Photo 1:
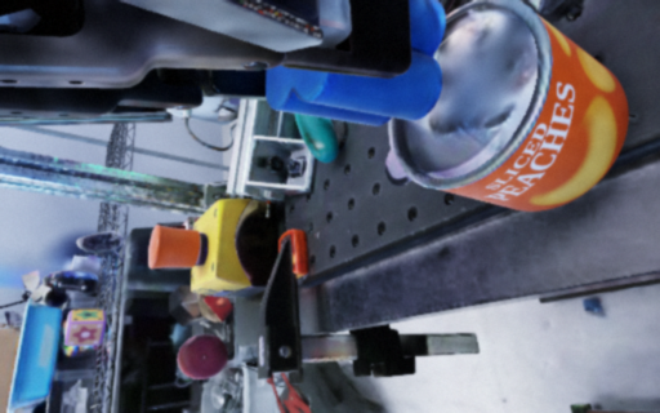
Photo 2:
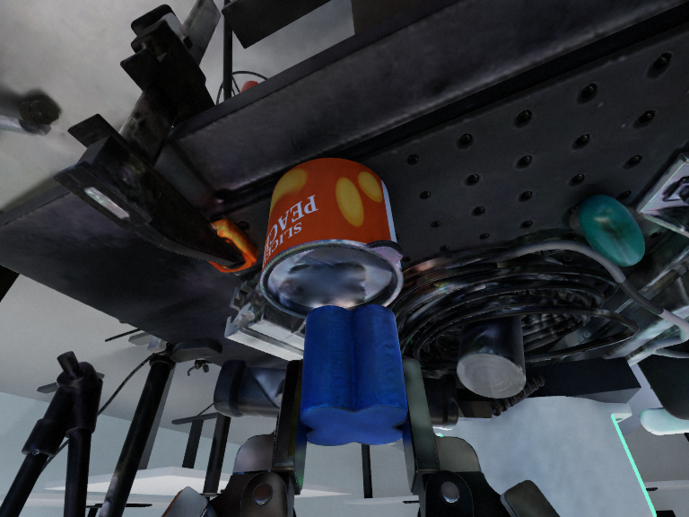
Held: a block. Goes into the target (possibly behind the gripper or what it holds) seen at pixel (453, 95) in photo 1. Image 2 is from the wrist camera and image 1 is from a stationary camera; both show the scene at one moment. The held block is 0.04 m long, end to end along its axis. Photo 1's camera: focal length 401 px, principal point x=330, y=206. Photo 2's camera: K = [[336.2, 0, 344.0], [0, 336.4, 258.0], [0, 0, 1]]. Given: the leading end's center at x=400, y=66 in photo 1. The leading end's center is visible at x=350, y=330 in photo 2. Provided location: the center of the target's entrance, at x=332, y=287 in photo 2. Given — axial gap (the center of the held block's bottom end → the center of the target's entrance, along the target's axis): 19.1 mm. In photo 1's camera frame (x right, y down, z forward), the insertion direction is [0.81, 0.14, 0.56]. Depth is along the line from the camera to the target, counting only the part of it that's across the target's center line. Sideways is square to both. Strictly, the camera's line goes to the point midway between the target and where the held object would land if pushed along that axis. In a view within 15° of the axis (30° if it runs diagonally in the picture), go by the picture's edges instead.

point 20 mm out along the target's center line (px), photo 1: x=412, y=75
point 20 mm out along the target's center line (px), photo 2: x=332, y=328
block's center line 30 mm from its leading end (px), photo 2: x=353, y=399
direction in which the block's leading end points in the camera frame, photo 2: [-0.02, -0.69, 0.72]
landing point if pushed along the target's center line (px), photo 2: x=348, y=293
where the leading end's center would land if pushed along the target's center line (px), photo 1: x=438, y=85
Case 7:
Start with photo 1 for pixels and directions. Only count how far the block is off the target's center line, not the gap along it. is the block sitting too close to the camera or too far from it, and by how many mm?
too far from the camera, 8.9 mm
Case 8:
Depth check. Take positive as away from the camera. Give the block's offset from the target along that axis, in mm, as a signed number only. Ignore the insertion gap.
+8.9
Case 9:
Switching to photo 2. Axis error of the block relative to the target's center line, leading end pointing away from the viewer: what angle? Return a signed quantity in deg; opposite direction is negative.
8
